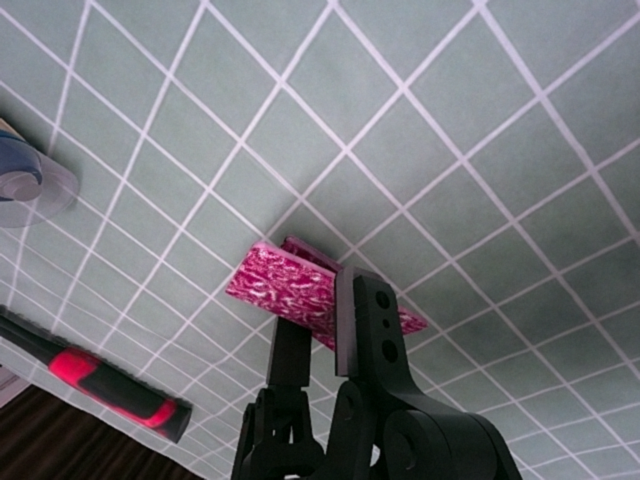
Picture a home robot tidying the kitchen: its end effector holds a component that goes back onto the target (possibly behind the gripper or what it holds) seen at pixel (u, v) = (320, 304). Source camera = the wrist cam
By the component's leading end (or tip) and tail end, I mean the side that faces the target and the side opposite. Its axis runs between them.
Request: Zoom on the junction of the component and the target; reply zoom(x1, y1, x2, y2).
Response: zoom(150, 10, 520, 380)
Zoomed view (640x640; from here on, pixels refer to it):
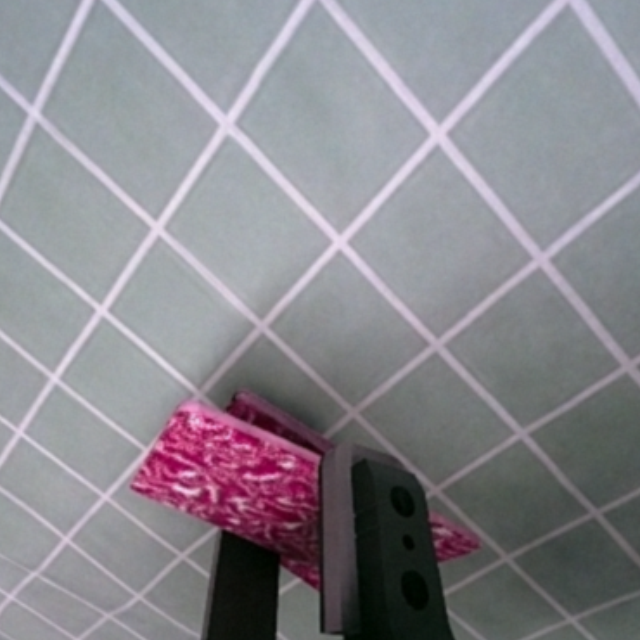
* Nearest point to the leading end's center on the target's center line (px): (282, 572)
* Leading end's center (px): (295, 507)
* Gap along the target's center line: 30.6 mm
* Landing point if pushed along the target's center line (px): (307, 451)
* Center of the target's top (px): (294, 509)

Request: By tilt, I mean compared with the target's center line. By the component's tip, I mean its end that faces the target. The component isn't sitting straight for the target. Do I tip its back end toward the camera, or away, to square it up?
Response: Toward

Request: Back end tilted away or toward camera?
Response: away

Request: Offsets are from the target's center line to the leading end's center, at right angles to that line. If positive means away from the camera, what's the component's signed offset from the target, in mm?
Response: -27.9 mm

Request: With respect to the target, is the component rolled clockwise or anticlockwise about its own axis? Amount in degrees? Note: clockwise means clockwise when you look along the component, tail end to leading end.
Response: 1° anticlockwise

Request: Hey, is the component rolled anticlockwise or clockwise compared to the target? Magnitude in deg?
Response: 1° anticlockwise
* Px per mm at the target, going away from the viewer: 2.0

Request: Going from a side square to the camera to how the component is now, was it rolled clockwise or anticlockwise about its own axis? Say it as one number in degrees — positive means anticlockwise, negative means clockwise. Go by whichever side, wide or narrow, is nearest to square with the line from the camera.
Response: -26
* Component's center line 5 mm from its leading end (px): (292, 523)
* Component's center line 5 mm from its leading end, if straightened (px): (293, 519)
